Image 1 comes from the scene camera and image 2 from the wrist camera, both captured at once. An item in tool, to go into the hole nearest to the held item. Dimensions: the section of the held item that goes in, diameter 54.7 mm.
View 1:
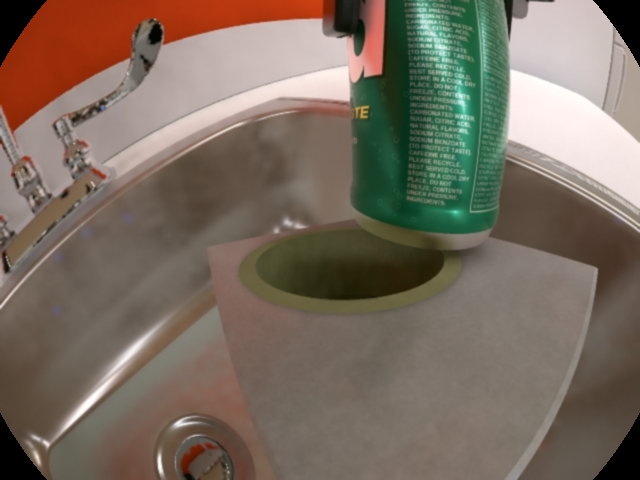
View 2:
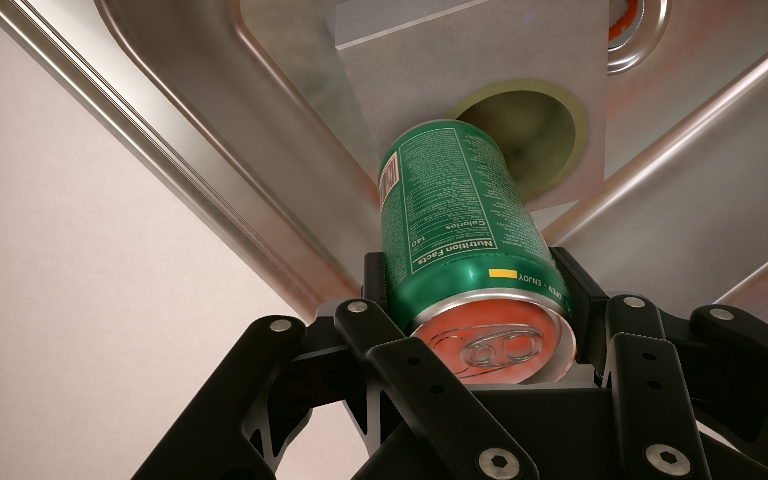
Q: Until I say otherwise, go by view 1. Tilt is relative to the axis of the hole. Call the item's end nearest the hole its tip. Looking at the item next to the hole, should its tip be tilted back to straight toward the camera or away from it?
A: Its tip should be tilted back toward the camera.
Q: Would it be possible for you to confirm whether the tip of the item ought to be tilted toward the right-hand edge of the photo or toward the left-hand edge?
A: It ought to be tilted toward the right-hand edge.
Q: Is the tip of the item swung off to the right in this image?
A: No.
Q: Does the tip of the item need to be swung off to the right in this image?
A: Yes.
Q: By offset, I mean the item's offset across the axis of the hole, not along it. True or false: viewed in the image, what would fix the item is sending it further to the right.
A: False
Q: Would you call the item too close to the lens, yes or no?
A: No
